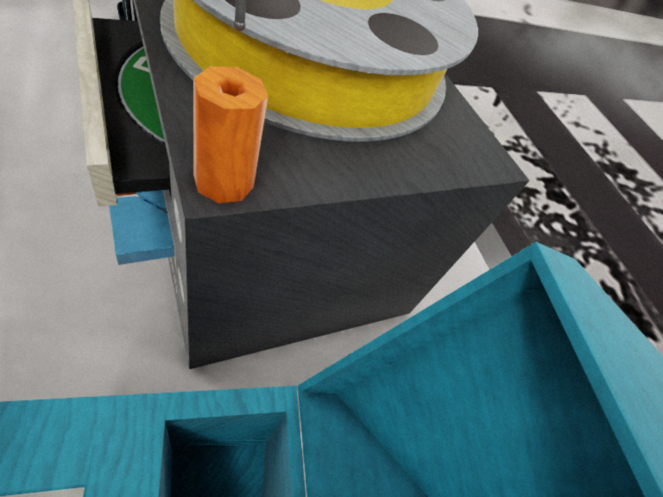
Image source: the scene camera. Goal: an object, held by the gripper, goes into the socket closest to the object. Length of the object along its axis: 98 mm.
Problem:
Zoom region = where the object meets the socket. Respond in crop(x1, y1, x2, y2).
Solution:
crop(150, 0, 280, 130)
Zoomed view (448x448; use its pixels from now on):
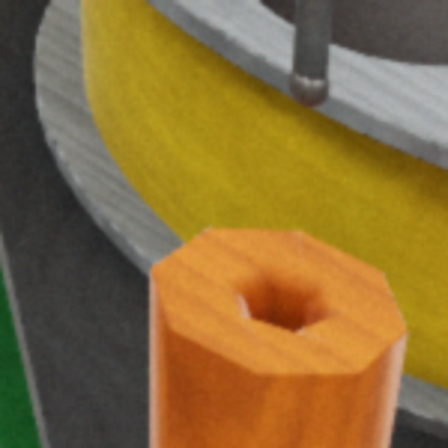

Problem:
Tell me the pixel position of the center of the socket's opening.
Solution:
(281, 297)

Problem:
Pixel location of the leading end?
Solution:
(307, 105)

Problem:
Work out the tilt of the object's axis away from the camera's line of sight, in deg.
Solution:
70.4

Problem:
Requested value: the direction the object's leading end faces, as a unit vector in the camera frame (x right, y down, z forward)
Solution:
[-0.22, 0.68, 0.70]

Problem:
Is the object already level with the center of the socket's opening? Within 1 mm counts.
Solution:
No

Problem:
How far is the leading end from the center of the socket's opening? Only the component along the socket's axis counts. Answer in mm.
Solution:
14.5 mm

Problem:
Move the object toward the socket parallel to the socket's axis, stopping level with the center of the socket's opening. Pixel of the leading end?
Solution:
(295, 252)

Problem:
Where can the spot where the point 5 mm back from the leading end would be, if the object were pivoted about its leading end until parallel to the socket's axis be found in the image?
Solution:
(312, 49)

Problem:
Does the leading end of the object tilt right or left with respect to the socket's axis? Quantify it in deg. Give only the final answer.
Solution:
1.3° right

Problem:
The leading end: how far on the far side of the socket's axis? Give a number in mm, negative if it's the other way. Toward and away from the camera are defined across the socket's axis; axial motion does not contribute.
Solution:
7.7

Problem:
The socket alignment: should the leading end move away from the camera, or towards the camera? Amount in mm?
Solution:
7.7 mm towards

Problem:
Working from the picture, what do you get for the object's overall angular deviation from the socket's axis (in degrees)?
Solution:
8.2
